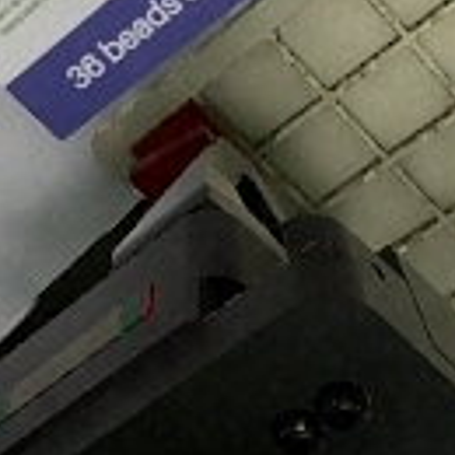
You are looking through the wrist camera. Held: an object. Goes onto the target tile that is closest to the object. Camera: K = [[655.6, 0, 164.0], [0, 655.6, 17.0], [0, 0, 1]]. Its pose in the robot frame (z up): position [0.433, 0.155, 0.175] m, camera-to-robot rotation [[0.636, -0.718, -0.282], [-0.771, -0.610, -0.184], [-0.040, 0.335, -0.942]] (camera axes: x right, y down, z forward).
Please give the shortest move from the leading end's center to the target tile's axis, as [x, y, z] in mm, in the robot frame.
[-3.7, -1.8, 0.0]
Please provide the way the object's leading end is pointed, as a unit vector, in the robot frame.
[0.02, 0.02, -1.00]
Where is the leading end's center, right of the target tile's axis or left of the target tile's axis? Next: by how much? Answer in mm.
Right, 1 mm
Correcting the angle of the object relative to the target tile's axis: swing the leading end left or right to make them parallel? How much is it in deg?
0°
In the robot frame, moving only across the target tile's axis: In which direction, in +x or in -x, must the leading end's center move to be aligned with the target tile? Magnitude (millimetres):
-x, 4 mm
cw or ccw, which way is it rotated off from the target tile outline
cw
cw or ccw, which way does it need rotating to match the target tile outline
ccw
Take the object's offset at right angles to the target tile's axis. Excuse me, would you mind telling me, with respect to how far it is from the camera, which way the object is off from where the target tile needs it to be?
Too near the camera
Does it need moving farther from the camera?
Yes.
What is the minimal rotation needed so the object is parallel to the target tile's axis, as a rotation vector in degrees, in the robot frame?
[-1, 1, 0]
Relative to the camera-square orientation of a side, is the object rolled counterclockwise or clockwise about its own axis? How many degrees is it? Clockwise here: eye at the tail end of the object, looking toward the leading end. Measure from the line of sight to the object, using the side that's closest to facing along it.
Counterclockwise, 35°
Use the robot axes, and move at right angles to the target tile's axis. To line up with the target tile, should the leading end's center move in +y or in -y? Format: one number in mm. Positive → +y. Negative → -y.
-2
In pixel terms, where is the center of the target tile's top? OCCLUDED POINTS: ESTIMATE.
(188, 155)
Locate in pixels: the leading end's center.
(192, 176)
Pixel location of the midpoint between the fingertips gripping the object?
(195, 186)
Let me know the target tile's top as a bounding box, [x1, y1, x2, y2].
[130, 102, 247, 205]
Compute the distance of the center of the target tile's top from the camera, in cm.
20.4 cm
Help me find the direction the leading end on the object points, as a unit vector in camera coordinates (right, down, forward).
[0.04, -0.36, 0.93]
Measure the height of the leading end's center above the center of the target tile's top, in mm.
18 mm
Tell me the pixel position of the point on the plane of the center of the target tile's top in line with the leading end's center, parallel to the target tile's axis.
(192, 144)
